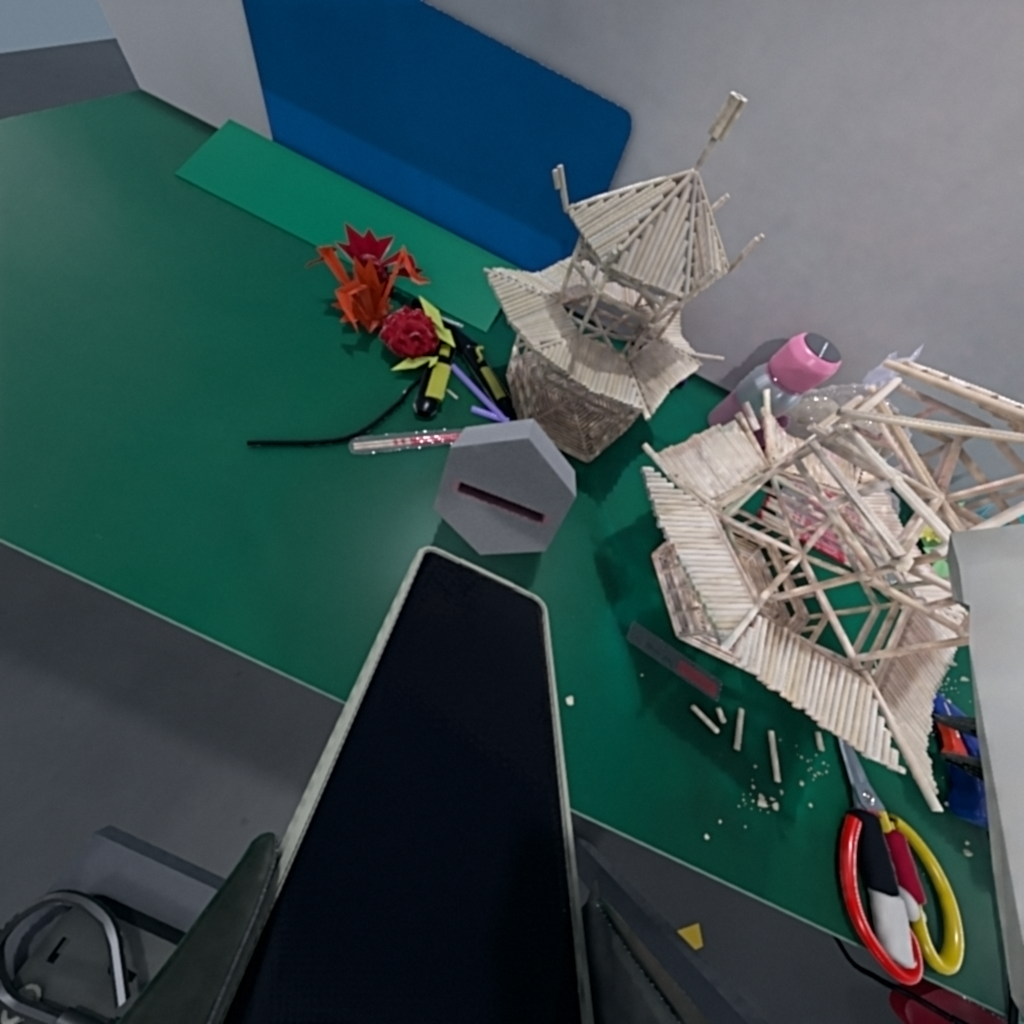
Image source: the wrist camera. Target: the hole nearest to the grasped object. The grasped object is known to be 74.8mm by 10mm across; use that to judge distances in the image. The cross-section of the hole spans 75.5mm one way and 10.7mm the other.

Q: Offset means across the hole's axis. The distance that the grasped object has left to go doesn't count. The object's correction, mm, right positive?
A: -3 mm

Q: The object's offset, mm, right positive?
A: 3 mm

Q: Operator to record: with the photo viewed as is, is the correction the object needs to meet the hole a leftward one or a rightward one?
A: Leftward

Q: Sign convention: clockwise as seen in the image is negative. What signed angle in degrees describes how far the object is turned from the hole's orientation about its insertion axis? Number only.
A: -10

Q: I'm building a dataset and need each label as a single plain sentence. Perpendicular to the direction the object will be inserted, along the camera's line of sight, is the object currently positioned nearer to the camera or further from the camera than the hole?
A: It is positioned nearer to the camera.

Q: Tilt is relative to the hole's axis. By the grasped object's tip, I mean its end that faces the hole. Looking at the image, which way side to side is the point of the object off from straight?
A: Left

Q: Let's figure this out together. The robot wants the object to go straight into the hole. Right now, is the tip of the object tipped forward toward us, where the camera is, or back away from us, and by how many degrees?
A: Back away from us, 7 degrees.

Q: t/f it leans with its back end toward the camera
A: true

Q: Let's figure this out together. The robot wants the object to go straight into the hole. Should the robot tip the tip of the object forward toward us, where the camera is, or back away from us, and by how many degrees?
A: Forward toward us, 7 degrees.
